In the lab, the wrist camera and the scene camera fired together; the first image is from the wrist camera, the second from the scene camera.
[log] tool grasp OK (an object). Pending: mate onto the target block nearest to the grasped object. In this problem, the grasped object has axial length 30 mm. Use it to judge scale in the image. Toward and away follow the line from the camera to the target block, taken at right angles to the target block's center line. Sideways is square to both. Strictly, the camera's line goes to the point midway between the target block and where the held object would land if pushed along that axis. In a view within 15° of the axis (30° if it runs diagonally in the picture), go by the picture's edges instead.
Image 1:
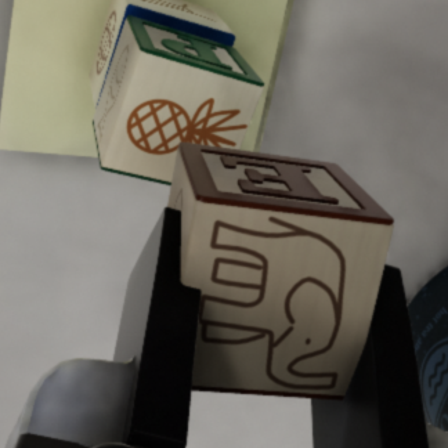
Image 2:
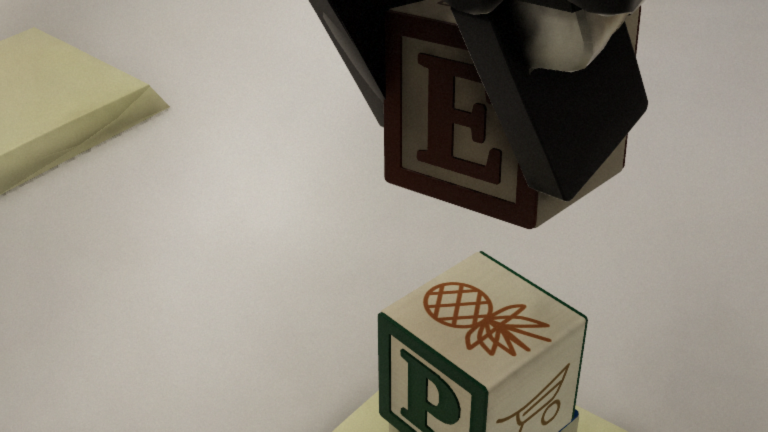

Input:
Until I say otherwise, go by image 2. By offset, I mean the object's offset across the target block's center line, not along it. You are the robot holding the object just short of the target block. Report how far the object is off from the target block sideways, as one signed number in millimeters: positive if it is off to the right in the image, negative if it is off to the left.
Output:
+2.4 mm
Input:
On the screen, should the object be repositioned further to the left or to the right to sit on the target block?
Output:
It should be repositioned further to the left.
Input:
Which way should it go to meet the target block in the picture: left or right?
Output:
Left
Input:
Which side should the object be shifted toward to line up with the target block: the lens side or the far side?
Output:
the far side
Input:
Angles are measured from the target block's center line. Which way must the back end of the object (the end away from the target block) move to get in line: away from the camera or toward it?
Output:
Toward it
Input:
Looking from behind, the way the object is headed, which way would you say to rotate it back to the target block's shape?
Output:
Clockwise.
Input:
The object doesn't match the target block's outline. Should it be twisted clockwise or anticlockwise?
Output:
clockwise
